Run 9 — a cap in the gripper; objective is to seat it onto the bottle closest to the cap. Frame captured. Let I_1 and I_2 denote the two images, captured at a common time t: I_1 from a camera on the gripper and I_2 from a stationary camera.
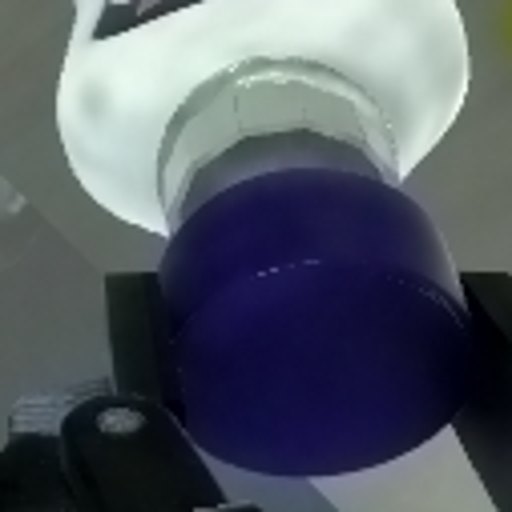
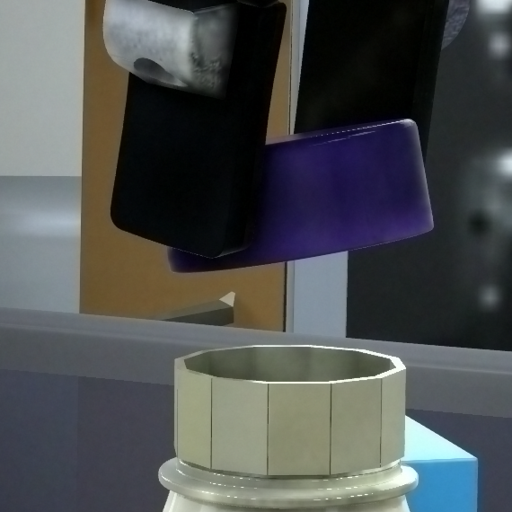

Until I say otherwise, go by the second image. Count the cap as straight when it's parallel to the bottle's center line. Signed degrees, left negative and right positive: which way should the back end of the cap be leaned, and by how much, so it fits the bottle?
+11°
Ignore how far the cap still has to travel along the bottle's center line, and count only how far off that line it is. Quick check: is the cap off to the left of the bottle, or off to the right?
It's off to the right.
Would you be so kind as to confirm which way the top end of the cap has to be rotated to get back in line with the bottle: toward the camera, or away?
Toward
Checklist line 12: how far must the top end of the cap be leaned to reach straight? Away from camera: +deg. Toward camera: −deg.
-4°
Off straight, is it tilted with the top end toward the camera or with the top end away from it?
Top away
